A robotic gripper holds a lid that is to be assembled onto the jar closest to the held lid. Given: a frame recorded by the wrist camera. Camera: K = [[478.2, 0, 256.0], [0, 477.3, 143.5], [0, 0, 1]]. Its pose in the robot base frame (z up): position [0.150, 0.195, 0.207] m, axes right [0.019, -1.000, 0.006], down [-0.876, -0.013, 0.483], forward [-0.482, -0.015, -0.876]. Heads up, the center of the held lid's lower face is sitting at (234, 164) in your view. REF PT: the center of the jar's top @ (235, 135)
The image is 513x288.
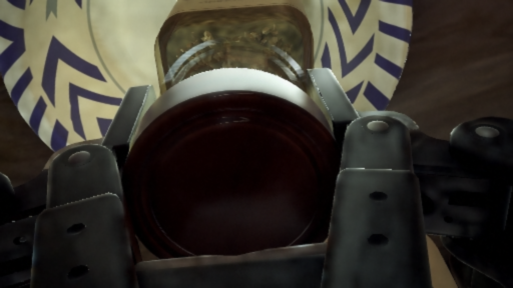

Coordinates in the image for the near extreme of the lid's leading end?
(241, 66)

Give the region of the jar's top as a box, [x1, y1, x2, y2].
[157, 60, 313, 199]

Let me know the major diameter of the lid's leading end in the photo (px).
203 px

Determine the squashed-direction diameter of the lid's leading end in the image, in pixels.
176 px

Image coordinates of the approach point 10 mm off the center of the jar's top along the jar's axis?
(233, 156)

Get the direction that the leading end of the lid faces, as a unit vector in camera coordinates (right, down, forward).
[-0.06, -0.47, 0.88]

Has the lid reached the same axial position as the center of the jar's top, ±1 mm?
No

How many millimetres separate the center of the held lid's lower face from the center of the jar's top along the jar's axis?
14 mm

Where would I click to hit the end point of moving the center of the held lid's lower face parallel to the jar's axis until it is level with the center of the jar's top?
(236, 133)

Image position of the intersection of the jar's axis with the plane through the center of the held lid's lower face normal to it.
(232, 166)

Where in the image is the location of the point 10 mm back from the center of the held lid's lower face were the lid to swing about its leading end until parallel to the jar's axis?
(232, 191)

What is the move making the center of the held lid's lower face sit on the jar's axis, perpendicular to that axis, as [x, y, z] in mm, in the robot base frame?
[-0.5, 0.4, 0.0]

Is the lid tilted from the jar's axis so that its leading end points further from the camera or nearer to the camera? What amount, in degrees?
Further, 1°

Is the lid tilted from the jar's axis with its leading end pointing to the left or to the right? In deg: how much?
Left, 3°

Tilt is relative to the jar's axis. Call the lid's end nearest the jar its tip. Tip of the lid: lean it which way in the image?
Right

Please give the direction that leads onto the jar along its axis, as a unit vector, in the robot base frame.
[0.00, 0.00, -1.00]

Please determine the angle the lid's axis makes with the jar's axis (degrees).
3°
